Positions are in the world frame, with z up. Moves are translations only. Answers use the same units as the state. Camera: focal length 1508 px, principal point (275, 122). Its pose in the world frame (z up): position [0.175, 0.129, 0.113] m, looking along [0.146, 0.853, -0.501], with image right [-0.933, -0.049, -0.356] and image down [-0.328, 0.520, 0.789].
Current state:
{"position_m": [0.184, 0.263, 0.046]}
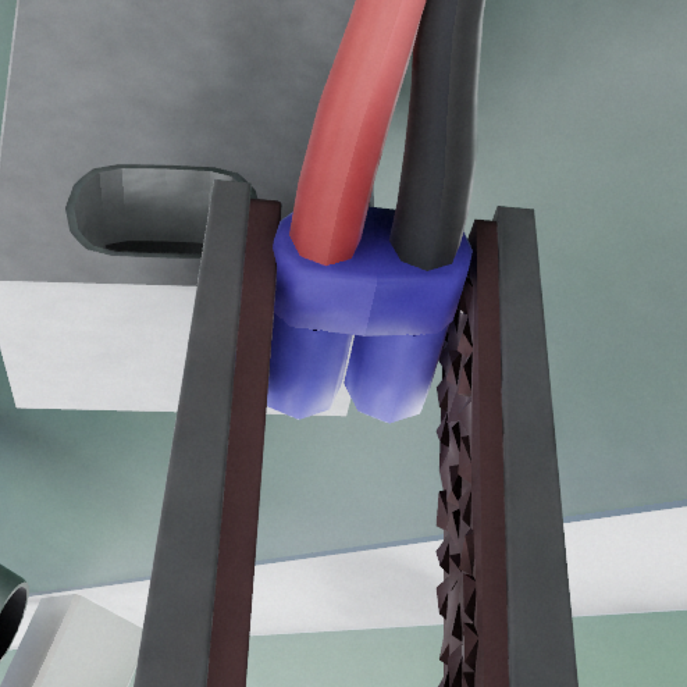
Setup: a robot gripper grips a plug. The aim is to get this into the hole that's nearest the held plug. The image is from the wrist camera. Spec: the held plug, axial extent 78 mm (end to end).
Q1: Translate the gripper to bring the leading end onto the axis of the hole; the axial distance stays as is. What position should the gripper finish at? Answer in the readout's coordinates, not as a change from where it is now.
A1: [0.209, 0.263, 0.033]
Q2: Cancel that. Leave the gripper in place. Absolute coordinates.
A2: [0.184, 0.263, 0.046]
